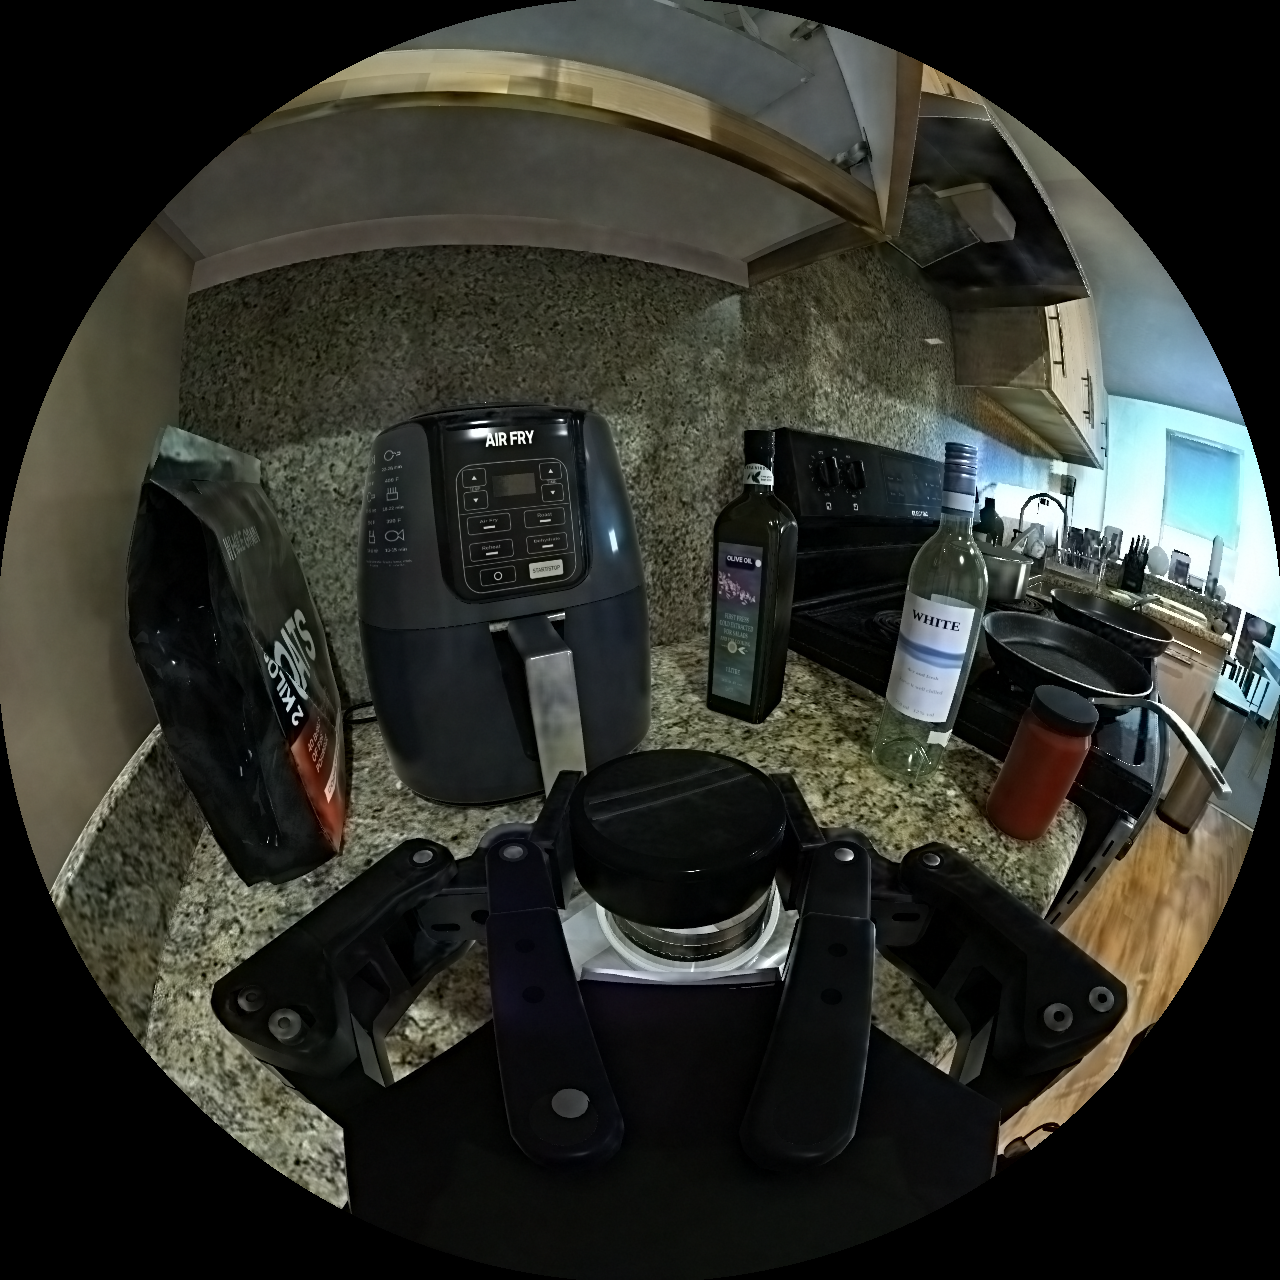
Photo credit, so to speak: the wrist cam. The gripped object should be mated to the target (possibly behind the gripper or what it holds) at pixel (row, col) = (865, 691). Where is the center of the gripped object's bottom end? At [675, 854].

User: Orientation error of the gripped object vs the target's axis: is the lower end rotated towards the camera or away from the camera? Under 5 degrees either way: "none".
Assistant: towards

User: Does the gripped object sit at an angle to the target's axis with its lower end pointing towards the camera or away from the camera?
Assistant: towards
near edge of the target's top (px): [686, 939]
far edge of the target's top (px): [694, 807]
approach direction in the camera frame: [0.02, 0.93, 0.37]
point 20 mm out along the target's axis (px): [696, 816]
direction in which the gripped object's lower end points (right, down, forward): [0.01, 0.97, 0.24]
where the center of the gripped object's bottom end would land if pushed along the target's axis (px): [674, 866]
